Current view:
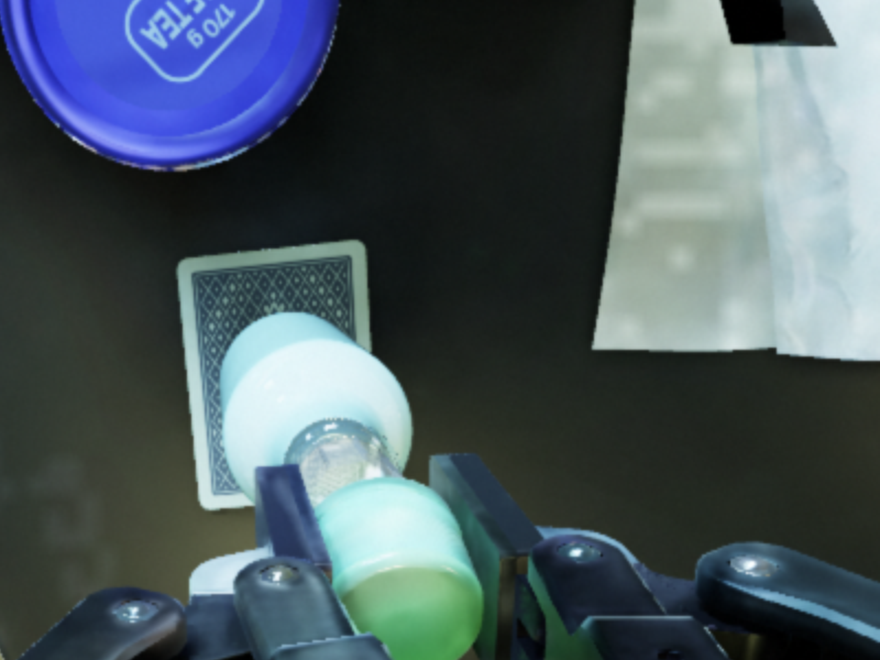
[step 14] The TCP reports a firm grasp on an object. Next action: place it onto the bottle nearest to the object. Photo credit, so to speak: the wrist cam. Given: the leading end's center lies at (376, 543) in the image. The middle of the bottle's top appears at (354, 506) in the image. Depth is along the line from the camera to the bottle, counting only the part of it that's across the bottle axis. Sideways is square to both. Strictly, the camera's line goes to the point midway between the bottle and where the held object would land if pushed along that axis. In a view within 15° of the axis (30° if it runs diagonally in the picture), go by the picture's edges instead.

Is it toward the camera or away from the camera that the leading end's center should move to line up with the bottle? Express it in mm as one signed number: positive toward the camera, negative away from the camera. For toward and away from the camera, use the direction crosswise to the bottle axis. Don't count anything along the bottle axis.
-1.8
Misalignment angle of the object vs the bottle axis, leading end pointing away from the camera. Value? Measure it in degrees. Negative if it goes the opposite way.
-16
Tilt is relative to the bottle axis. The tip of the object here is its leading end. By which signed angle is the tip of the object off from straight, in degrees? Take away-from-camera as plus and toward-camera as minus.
-16°
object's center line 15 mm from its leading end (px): (394, 601)
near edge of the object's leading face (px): (342, 485)
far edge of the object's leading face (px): (407, 597)
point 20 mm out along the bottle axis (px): (371, 537)
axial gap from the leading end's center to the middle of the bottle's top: 28.6 mm
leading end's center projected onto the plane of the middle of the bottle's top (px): (351, 497)
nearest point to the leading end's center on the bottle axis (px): (379, 553)
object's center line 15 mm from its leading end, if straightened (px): (392, 574)
